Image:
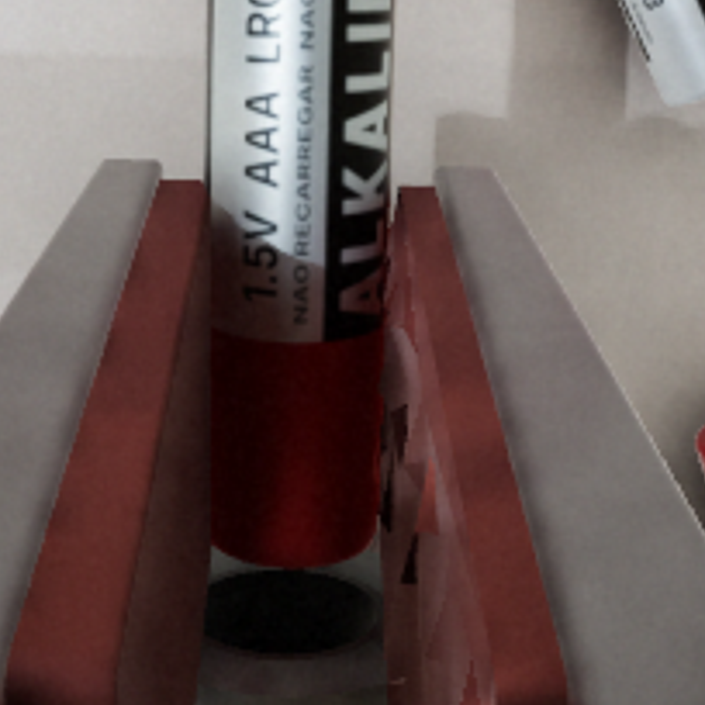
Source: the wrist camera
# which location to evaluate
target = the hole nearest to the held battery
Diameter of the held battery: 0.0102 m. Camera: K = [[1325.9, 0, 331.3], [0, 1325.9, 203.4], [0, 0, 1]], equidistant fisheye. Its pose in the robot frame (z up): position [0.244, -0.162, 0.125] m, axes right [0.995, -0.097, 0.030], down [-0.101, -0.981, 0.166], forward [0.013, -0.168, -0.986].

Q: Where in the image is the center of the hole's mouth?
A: [283, 609]

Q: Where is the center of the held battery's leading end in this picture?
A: [290, 549]

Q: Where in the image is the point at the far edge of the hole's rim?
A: [284, 569]

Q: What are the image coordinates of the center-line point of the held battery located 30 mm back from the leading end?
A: [300, 37]

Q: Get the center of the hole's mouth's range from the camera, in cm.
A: 7.9 cm

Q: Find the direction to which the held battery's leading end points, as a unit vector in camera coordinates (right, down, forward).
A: [-0.02, 0.98, 0.20]

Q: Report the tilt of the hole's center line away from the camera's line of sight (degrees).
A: 62.9°

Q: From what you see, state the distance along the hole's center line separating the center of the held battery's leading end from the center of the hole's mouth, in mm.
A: 3 mm

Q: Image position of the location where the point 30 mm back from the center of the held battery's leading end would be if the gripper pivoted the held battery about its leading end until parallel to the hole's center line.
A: [302, 36]

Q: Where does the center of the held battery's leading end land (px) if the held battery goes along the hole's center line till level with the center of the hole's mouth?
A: [289, 593]

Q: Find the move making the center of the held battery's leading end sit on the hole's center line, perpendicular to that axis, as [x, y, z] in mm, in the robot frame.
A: [-0.3, 0.0, 2.2]

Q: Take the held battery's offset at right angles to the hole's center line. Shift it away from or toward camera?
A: Toward

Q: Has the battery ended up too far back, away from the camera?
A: Yes

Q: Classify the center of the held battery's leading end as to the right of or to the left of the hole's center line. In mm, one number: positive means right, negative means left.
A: 0

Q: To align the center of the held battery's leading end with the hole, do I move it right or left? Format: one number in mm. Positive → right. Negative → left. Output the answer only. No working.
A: 0

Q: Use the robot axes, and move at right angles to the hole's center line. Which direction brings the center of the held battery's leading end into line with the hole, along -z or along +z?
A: +z

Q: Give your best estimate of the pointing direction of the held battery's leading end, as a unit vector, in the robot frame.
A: [-0.12, -0.99, -0.04]

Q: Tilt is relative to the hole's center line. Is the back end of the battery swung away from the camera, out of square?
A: No

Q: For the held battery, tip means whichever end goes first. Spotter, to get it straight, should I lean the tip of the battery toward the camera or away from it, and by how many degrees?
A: Toward the camera, 2.2°

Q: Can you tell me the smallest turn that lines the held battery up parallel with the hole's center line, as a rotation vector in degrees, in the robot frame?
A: [-2, 0, 0]

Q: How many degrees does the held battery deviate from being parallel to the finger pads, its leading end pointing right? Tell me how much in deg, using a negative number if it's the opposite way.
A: 0.1
